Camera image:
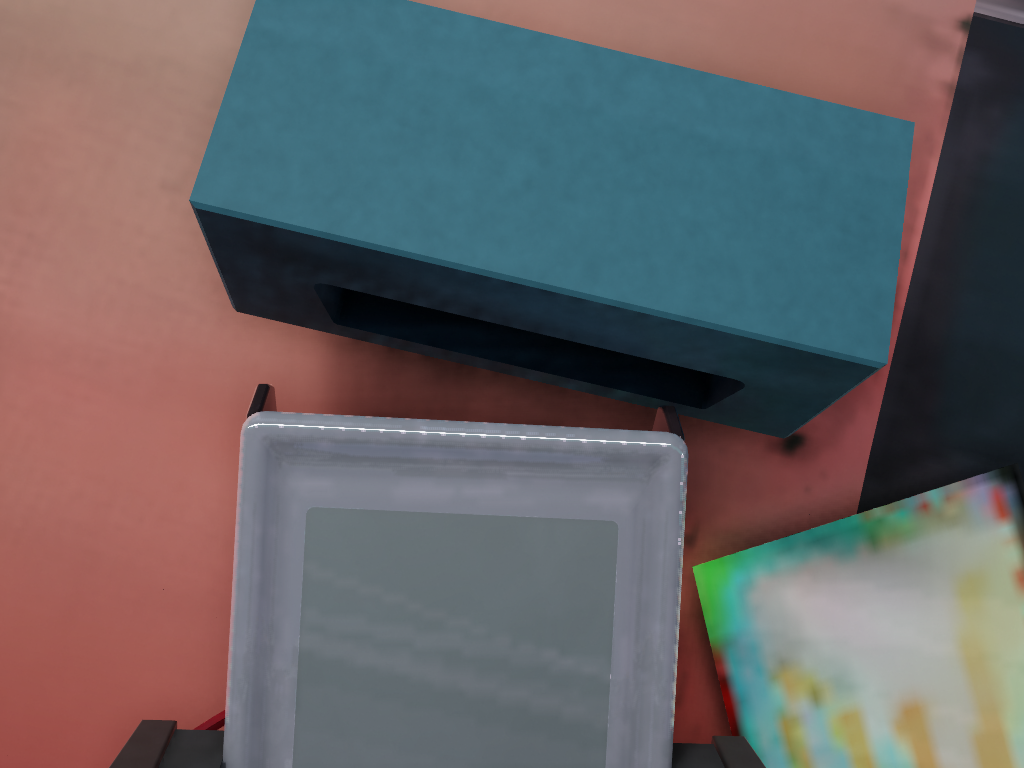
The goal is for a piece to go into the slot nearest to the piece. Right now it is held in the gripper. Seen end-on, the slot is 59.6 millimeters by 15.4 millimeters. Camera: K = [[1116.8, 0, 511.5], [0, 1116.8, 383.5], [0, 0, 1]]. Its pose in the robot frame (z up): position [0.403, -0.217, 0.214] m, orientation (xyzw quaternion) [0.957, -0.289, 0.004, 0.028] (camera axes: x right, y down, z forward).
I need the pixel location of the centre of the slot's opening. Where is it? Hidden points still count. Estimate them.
x=525, y=350
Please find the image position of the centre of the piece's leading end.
x=469, y=394
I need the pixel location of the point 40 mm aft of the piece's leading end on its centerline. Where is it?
x=452, y=689
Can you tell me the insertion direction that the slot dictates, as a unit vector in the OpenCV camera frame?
[0.21, -0.93, 0.30]
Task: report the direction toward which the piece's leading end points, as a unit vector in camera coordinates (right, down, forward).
[0.05, -1.00, 0.00]
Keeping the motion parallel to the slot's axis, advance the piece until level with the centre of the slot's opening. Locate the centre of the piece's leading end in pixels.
x=482, y=336
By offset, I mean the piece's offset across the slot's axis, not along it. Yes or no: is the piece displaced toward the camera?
Yes
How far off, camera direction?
1.6 mm too close to the camera.
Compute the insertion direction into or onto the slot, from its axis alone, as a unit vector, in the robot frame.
[0.69, 0.64, -0.34]
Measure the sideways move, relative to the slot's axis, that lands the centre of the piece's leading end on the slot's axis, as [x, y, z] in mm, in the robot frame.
[3.9, -4.9, -1.4]
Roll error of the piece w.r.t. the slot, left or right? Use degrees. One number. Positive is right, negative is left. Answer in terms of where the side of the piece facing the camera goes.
1
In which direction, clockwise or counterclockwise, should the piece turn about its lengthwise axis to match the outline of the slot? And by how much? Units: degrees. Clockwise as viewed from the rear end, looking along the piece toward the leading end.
counterclockwise, 1 deg
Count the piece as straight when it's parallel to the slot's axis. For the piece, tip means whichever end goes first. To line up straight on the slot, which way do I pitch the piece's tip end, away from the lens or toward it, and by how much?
Away from the lens, 17°
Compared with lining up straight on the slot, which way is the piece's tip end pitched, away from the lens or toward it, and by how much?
Toward the lens, 17°
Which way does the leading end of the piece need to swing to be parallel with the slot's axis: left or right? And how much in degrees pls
right, 10 deg
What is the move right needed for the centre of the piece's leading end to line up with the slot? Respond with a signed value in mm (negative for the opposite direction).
6.2
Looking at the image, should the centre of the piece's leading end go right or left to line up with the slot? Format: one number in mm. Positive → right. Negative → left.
6.2
